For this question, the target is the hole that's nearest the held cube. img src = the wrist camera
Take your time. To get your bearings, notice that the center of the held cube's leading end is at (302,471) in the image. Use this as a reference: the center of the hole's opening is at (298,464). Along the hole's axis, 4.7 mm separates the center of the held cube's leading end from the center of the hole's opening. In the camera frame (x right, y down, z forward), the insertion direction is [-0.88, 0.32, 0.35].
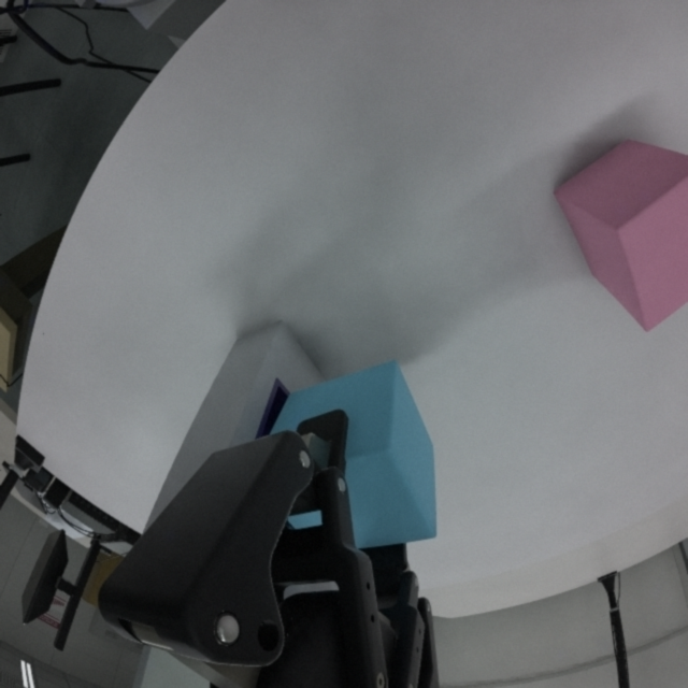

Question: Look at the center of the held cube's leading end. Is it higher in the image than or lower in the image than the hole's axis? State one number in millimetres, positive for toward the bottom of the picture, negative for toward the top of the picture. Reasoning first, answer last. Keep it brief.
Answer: Leading end at (302,471), hole at (298,464)
Gap along the axis ≈ 4.7 mm
Pushed straight in, it lands at (294,473)
Its miss has a component of 8.1 px toward the bottom of the picture
Scale that way ≈ 1.9 px/mm
Offset = 8.1 / 1.9 = 4.3 mm
So: 4.3

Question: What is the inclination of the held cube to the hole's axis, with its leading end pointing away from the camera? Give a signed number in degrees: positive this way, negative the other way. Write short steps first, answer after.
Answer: Leading end at (302,471)
50 mm back along its center line: (396,452)
If it were straight, that would be at (396,452)
The difference has a component of 0.7 px further from the camera
At about 0.65 px/mm, that's 0.7 / 0.65 = 1.1 mm
Its rear end leans asin(1.1 / 50) = 1° that way, so its leading end points nearer to the camera
So: -1

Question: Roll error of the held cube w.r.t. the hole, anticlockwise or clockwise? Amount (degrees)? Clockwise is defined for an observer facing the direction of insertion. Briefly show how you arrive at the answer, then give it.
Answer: Across its leading end, its midline runs from (271,428) to (329,506)
Matched to the hole, that would run from (267,437) to (330,498)
So it's rolled about 11° clockwise
So: 11° clockwise

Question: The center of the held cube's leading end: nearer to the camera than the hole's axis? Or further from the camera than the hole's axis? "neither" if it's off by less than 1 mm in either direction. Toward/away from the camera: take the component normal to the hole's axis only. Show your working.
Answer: Leading end at (302,471), hole at (298,464)
Gap along the axis ≈ 4.7 mm
Pushed straight in, it lands at (294,473)
Its miss has a component of 5.5 px nearer to the camera
Scale that way ≈ 1.06 px/mm
Offset = 5.5 / 1.06 = 5.2 mm
So: nearer

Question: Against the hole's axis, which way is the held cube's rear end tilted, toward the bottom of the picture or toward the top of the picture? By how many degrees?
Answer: 0°

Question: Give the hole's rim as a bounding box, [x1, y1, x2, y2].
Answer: [246, 384, 333, 539]

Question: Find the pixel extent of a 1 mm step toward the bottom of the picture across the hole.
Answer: 1.9

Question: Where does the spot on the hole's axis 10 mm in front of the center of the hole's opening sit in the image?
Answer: (314,461)

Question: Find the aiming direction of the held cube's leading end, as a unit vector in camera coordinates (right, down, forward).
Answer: [-0.89, 0.32, 0.33]
